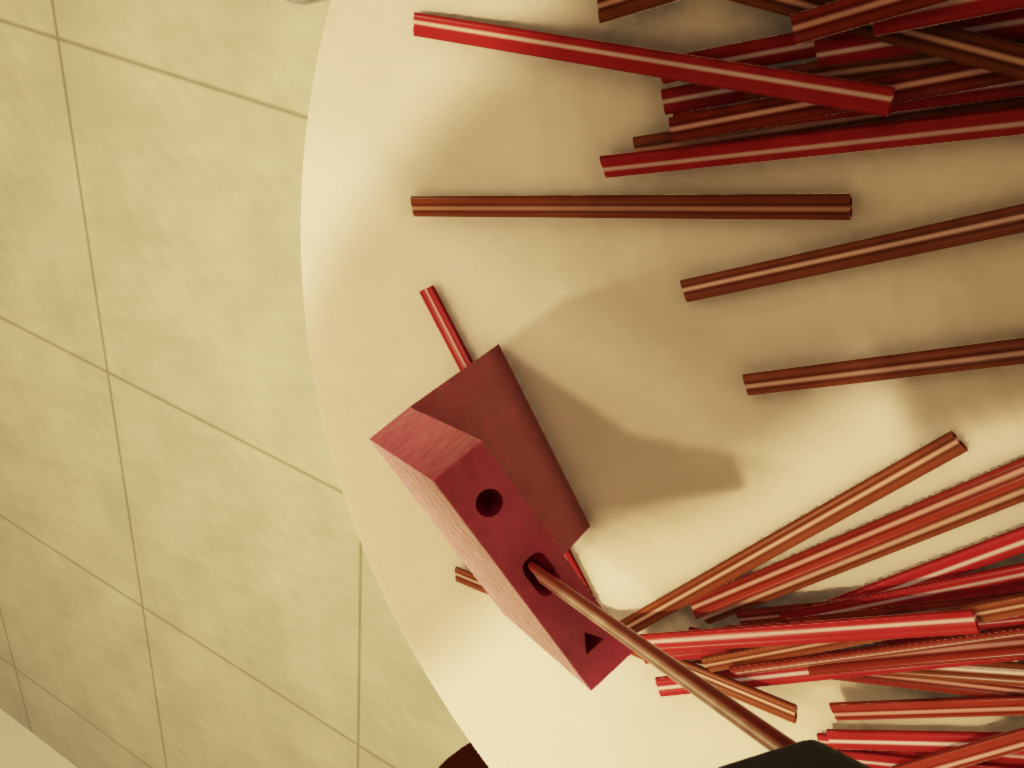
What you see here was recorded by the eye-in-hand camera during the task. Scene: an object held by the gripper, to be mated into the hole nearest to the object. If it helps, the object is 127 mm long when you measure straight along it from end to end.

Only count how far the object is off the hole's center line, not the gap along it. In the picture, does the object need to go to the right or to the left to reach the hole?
It needs to go to the right.

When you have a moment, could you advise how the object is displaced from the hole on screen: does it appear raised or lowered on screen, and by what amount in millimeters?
Raised, 3.0 mm

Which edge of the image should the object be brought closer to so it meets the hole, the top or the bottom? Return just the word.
bottom

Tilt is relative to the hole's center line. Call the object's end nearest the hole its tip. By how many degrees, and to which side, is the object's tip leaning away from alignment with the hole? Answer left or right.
5 degrees, right

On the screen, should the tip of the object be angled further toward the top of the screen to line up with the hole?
Yes
